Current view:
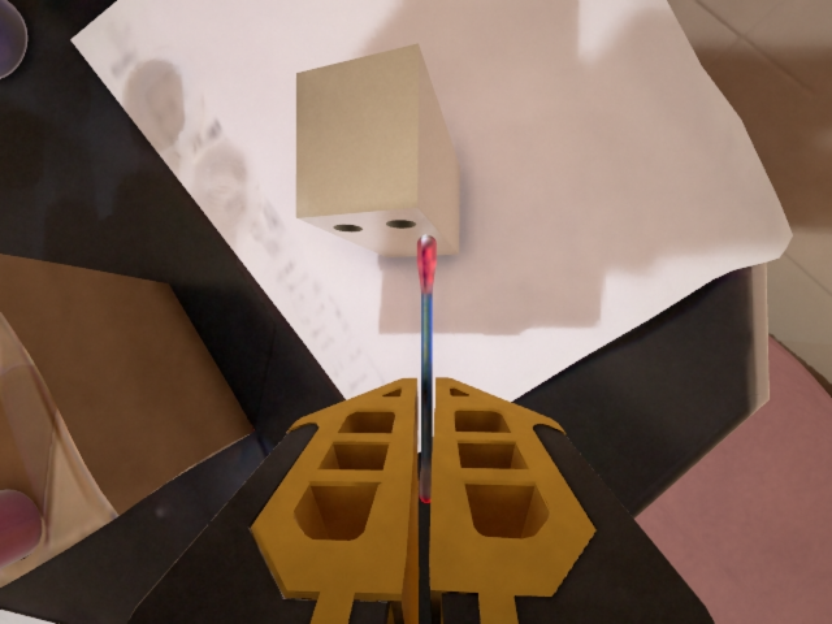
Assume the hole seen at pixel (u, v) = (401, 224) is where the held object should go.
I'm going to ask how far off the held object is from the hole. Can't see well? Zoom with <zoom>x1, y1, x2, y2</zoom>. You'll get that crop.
<zoom>370, 140, 540, 310</zoom>
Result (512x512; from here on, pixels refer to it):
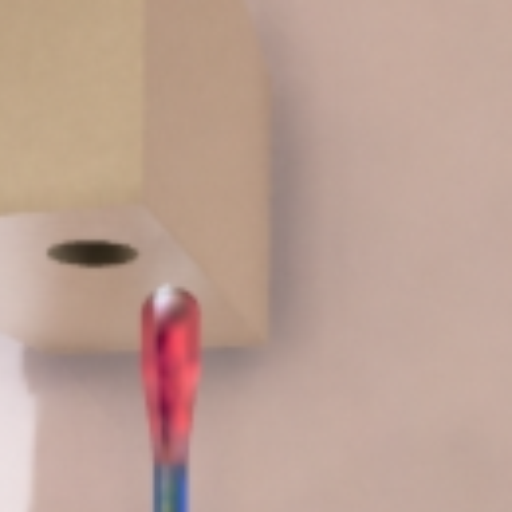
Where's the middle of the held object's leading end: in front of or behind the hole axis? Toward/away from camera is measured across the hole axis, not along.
In front
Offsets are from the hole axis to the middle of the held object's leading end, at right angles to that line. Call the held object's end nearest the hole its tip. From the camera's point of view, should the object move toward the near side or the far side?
Toward the far side.
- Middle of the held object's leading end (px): (170,286)
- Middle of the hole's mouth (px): (92,254)
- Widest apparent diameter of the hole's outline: 92 px
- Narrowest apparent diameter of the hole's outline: 25 px
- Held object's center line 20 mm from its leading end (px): (170,487)
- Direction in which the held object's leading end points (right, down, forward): [0.00, -1.00, 0.00]
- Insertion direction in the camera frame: [0.01, -1.00, -0.01]
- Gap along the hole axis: 4.3 mm
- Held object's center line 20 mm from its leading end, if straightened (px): (169,487)
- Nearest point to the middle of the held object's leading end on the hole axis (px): (92,296)
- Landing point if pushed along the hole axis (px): (170,242)
